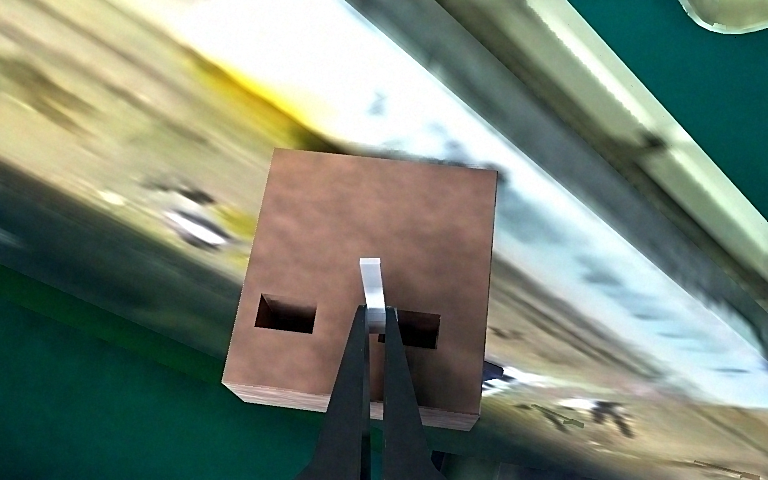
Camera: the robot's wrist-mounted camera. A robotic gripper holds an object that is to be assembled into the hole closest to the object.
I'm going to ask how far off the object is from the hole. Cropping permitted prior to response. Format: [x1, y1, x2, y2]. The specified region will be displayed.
[300, 170, 530, 400]
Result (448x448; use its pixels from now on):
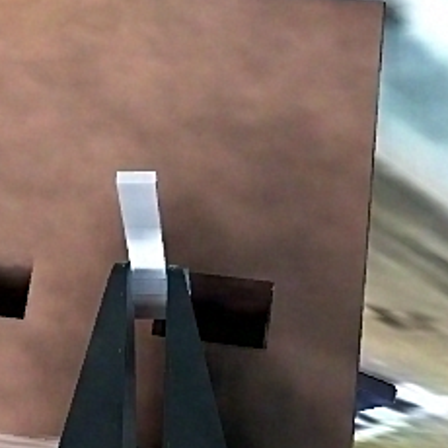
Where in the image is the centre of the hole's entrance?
(212, 308)
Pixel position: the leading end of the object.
(153, 306)
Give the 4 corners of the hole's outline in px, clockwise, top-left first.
(160, 268), (273, 281), (267, 349), (151, 335)
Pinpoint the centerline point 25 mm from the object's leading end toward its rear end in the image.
(138, 202)
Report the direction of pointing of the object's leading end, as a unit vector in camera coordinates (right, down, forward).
[0.04, 0.44, 0.89]
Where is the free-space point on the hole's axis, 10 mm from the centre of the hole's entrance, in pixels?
(214, 278)
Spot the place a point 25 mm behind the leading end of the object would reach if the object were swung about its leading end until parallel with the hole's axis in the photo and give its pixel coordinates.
(144, 217)
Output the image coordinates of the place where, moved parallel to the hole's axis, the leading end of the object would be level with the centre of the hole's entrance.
(154, 316)
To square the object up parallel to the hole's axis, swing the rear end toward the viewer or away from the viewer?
Toward
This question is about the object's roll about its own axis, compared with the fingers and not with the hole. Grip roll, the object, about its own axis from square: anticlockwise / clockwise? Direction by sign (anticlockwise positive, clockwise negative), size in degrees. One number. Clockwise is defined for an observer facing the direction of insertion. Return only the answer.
-1
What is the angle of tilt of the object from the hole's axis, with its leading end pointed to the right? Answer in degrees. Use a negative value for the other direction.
1
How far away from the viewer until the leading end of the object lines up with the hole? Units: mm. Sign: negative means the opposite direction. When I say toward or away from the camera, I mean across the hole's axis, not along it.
0.7
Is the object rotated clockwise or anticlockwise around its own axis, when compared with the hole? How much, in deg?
Anticlockwise, 7°
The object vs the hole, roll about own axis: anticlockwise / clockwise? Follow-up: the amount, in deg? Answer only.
Anticlockwise, 7°
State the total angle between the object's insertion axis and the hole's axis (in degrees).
3°
